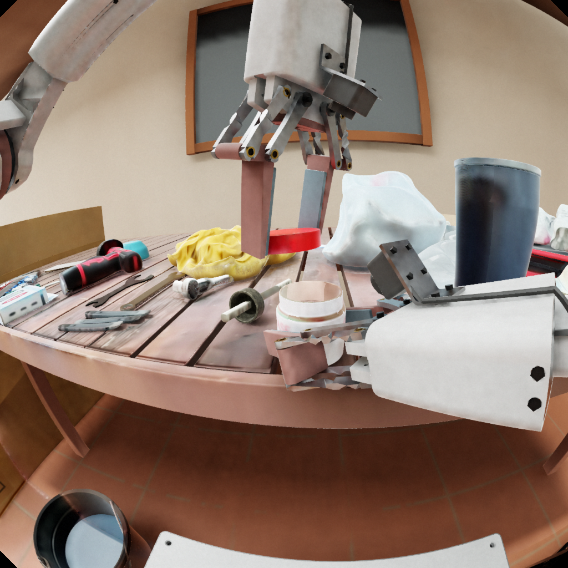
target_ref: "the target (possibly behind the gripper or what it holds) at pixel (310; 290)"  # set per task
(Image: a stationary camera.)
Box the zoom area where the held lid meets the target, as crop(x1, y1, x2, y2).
crop(190, 190, 360, 360)
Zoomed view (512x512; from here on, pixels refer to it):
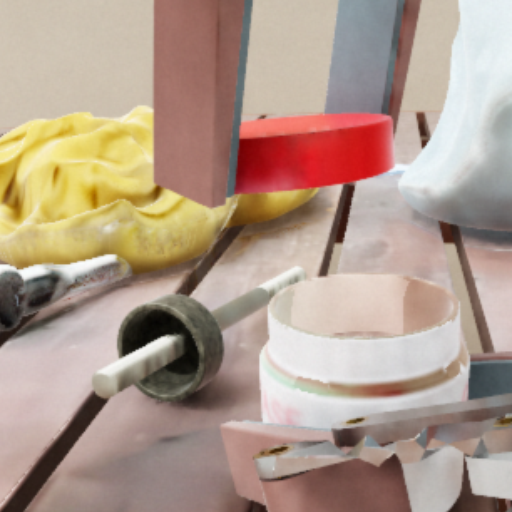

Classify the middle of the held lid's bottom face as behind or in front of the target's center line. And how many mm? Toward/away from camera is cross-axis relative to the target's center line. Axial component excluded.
2.8 mm behind

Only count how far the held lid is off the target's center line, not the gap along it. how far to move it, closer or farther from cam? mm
closer, 2.8 mm

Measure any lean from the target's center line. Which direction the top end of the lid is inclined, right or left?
It is inclined to the left.

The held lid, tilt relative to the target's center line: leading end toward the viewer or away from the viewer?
toward

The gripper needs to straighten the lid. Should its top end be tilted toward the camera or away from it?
toward
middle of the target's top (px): (363, 301)
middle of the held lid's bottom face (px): (286, 173)
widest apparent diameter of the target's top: 192 px
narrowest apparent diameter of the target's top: 67 px
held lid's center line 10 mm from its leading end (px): (282, 134)
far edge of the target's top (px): (359, 271)
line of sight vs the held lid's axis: 82 deg
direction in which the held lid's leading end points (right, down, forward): [0.09, 0.96, 0.27]
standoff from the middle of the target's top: 34.5 mm
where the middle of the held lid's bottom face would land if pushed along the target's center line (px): (291, 300)
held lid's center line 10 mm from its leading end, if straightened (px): (284, 135)
